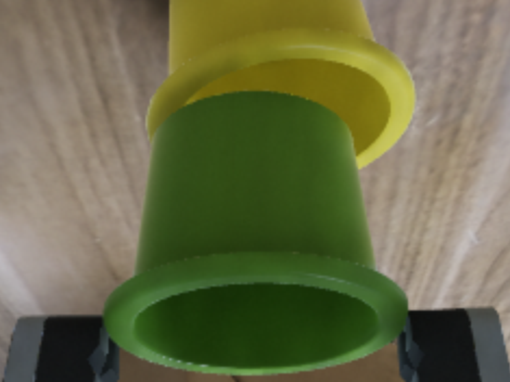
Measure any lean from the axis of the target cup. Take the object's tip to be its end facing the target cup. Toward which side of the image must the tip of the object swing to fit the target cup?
Left
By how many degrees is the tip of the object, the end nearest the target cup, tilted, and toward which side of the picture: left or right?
5° to the right
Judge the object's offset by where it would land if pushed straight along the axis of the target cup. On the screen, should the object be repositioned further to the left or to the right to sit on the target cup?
It should be repositioned further to the right.
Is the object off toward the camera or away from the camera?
toward the camera
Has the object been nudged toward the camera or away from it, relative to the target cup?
Toward it
